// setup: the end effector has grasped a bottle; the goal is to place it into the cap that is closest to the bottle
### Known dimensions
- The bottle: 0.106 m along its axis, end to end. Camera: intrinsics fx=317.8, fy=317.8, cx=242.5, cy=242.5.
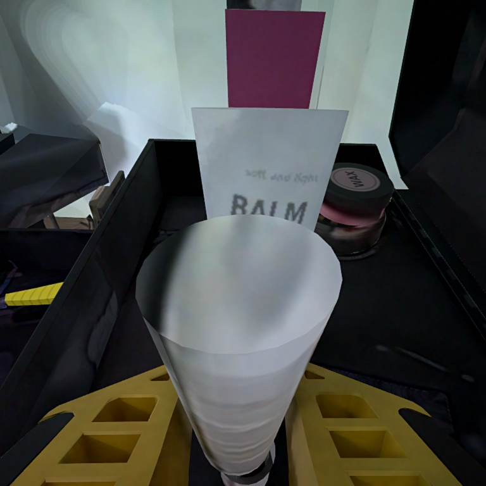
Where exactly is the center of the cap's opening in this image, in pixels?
(245, 448)
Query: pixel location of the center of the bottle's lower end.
(235, 451)
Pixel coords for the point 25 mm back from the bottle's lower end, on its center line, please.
(236, 430)
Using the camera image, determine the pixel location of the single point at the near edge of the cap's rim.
(244, 477)
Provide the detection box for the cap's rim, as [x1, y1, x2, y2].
[222, 423, 269, 476]
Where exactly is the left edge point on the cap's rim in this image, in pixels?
(222, 447)
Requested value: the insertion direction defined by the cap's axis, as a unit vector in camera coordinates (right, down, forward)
[-0.02, 0.77, 0.64]
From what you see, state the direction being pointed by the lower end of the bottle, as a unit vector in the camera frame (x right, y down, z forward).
[-0.02, 0.72, 0.69]
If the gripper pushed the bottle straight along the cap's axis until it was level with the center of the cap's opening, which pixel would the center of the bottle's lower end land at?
(235, 453)
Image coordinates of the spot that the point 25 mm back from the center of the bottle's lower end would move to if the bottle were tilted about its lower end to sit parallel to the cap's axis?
(236, 425)
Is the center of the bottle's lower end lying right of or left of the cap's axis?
left
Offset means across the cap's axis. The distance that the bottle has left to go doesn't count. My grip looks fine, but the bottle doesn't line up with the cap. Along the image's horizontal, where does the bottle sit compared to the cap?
To the left of it.
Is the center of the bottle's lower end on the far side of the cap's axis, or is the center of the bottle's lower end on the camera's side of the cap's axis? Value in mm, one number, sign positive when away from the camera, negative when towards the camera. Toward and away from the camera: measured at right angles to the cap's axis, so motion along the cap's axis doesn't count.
-1.9
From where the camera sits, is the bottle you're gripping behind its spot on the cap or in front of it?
In front
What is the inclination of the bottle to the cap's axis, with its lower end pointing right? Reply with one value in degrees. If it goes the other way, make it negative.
0
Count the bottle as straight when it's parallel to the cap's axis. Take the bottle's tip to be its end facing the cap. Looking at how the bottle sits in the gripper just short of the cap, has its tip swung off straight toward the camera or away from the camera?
Its tip has swung 4° away from the camera.
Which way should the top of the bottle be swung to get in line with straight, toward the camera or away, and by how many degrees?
Away from the camera, 4°
